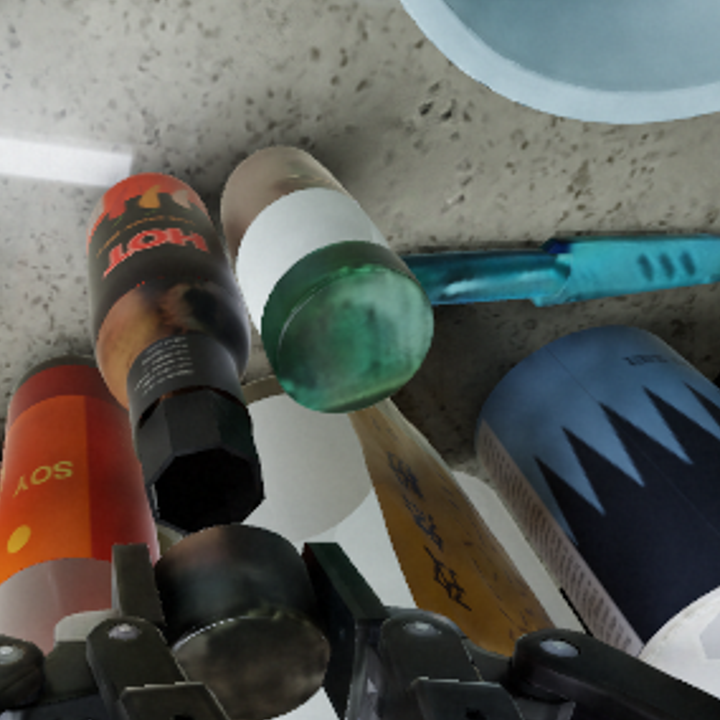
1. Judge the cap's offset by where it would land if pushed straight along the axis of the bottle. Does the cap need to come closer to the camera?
Yes.
